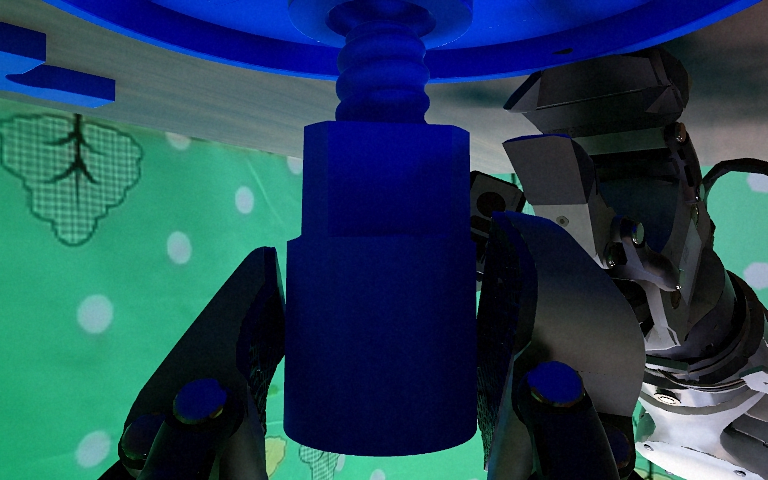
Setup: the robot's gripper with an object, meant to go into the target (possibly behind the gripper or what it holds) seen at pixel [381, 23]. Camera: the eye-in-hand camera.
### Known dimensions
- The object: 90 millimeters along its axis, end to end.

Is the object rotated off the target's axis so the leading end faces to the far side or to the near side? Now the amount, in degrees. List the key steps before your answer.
If it were straight, the object would be seen about 70° from end-on
It's seen about 65° from end-on
Its tail end leans 70 - 65 = 5° to the near side, so its leading end points to the far side
Answer: far side, 5 degrees
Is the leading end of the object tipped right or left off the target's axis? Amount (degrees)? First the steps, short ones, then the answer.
Leading end at (382, 36)
50 mm back along its center line: (381, 246)
If it were straight, that would be at (376, 246)
The difference has a component of 4.2 px right
At about 4.26 px/mm, that's 4.2 / 4.26 = 1.0 mm
Its tail end leans asin(1.0 / 50) = 1° that way, so its leading end points left
Answer: left, 1 degree
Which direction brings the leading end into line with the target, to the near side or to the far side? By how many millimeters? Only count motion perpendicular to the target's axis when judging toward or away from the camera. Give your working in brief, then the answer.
Leading end at (382, 36), target at (381, 23)
Gap along the axis ≈ 3.2 mm
Pushed straight in, it lands at (383, 22)
Its miss has a component of 0.9 px to the near side
Scale that way ≈ 1.66 px/mm
Offset = 0.9 / 1.66 = 0.5 mm
Answer: far side, 0.5 mm
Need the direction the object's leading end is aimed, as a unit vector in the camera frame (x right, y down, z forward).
[0.01, -1.00, 0.07]
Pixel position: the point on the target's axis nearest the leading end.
(381, 36)
